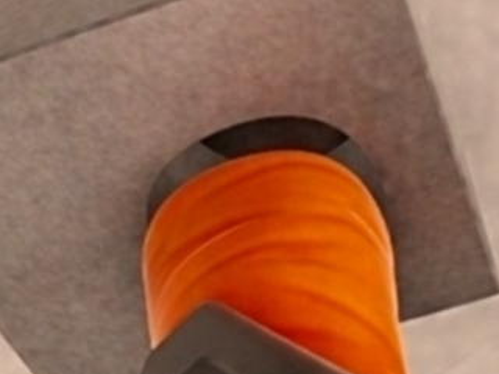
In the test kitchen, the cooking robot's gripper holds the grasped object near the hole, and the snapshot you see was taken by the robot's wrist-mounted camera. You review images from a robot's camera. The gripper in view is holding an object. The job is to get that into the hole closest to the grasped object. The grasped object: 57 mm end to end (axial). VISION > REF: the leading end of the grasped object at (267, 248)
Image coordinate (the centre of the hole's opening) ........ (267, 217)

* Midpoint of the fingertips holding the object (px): (275, 369)
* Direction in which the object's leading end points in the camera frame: [-0.14, -0.42, 0.90]
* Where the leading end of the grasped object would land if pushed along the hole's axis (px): (267, 219)
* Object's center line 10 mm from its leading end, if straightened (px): (266, 303)
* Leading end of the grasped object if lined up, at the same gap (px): (267, 246)

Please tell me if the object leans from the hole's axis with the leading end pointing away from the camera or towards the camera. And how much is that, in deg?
3° away

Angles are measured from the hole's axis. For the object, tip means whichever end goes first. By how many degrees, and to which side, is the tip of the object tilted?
3° to the left

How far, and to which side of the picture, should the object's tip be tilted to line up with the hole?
3° to the right
